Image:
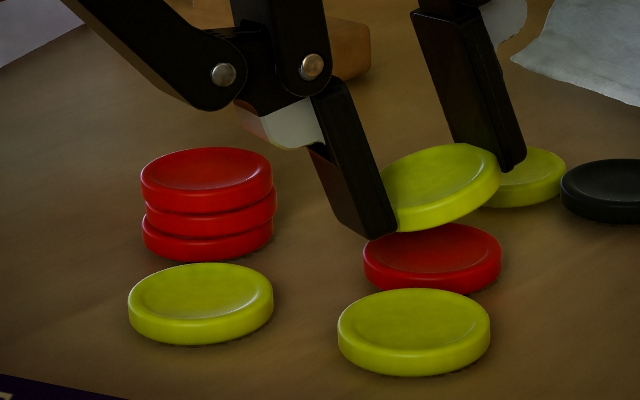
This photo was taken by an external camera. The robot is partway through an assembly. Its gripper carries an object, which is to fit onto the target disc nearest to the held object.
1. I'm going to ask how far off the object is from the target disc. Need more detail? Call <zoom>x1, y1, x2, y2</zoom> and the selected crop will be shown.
<zoom>290, 60, 570, 340</zoom>
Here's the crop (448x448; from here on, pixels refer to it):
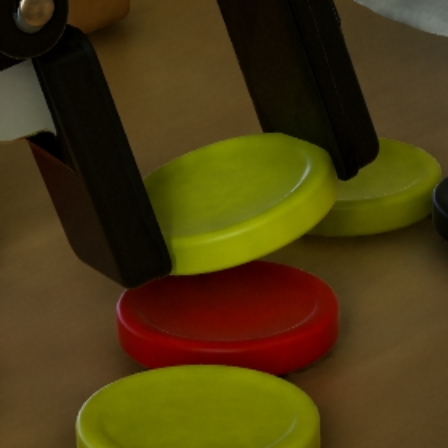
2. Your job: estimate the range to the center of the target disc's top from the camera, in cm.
38.8 cm
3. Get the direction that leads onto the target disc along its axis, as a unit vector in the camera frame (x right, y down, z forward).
[0.05, 0.93, 0.38]
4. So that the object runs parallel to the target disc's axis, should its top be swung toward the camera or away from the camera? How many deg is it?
away, 3°
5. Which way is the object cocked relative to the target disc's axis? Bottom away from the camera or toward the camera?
away
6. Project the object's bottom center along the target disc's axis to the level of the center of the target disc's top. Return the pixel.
(234,299)
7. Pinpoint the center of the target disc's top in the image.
(227,299)
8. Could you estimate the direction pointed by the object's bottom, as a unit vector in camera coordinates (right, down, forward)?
[0.32, 0.86, 0.39]
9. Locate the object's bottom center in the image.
(232,219)
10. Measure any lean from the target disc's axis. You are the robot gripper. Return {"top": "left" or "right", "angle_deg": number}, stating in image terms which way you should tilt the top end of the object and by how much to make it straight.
{"top": "right", "angle_deg": 16}
